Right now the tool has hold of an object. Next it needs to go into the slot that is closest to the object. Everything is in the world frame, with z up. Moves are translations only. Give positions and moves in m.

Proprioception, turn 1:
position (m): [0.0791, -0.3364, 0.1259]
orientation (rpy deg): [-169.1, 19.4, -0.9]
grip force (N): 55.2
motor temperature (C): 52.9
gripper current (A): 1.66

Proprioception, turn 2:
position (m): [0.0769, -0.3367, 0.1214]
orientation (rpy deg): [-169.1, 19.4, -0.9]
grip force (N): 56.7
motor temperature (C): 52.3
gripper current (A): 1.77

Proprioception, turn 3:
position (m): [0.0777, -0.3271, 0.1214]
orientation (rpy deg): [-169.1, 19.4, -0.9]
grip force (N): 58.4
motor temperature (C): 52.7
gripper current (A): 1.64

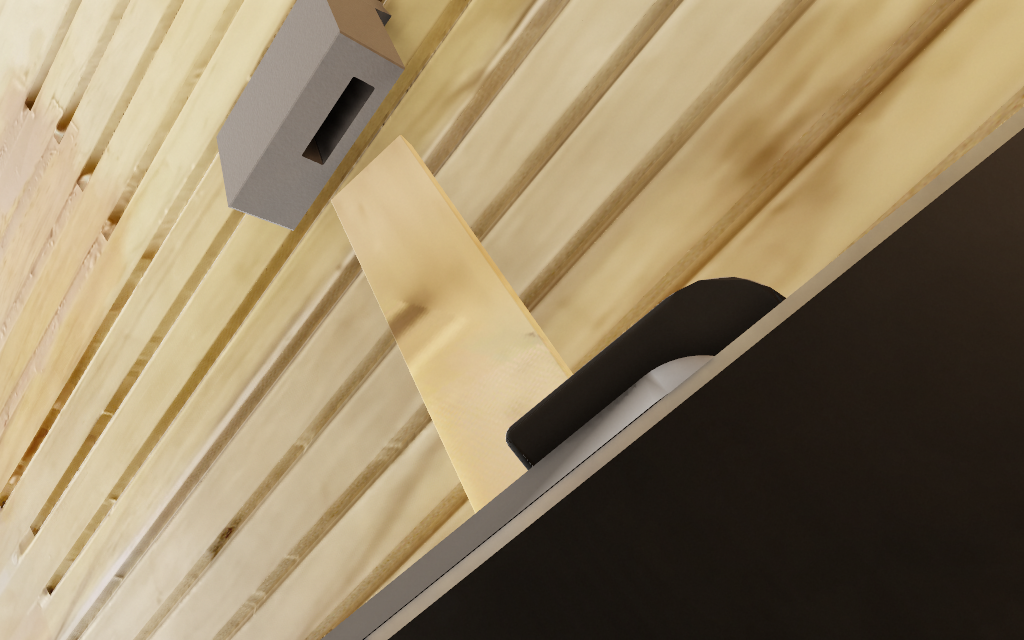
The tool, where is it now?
[0.0777, -0.3271, 0.1214]
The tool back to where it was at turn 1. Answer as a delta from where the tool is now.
[0.0014, -0.0093, 0.0045]
